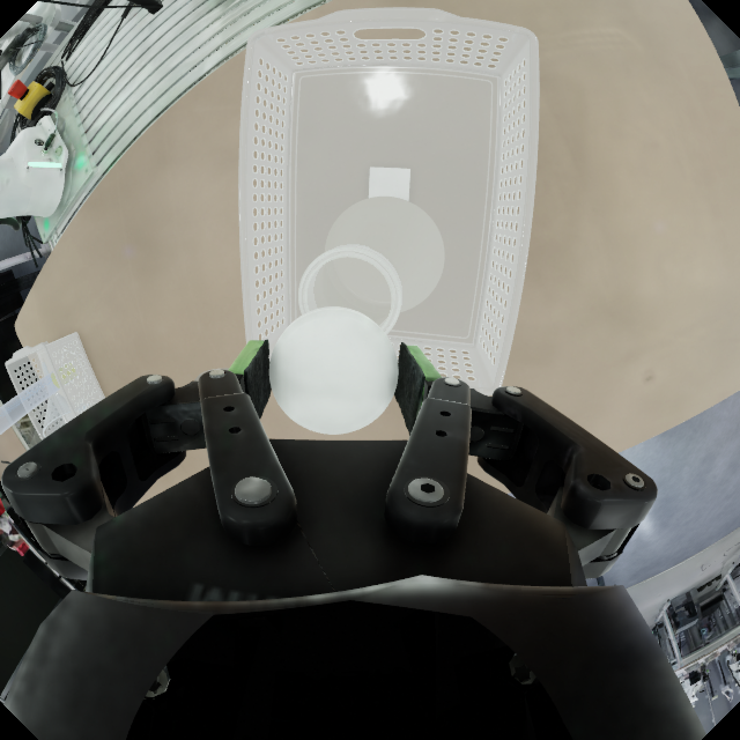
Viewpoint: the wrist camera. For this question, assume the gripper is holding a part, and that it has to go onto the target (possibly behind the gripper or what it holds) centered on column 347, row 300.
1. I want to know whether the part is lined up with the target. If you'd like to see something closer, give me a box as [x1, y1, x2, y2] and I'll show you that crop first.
[200, 210, 490, 500]
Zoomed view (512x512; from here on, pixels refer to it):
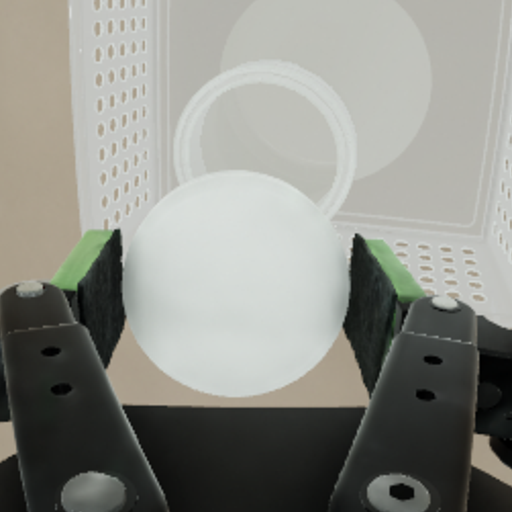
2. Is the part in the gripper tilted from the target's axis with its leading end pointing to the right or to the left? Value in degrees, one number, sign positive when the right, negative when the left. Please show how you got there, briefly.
Leading end at (235, 278)
10 mm back along its center line: (235, 289)
If it were straight, that would be at (225, 297)
The difference has a component of 10.3 px to the right
At about 4.21 px/mm, that's 10.3 / 4.21 = 2.4 mm
Its back end leans asin(2.4 / 10) = 14° that way, so its leading end points to the left
Final answer: -14
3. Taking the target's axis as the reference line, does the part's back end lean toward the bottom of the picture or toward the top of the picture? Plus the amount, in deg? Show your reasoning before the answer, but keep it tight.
Leading end at (235, 278)
10 mm back along its center line: (235, 289)
If it were straight, that would be at (225, 297)
The difference has a component of 7.5 px toward the top of the picture
At about 3.88 px/mm, that's 7.5 / 3.88 = 1.9 mm
Its back end leans asin(1.9 / 10) = 11° that way, so its leading end points toward the bottom of the picture
Final answer: up, 11°
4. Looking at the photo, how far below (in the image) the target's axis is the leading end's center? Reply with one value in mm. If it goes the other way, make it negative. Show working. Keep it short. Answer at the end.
Leading end at (235, 278), target at (260, 159)
Gap along the axis ≈ 9.8 mm
Pushed straight on, it lands at (244, 261)
Its miss has a component of 103.5 px toward the bottom of the picture
Scale that way ≈ 3.77 px/mm
Offset = 103.5 / 3.77 = 27.5 mm
Final answer: 27.5
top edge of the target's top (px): (258, 64)
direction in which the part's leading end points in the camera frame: [-0.11, -0.26, 0.96]
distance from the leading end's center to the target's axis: 27.9 mm
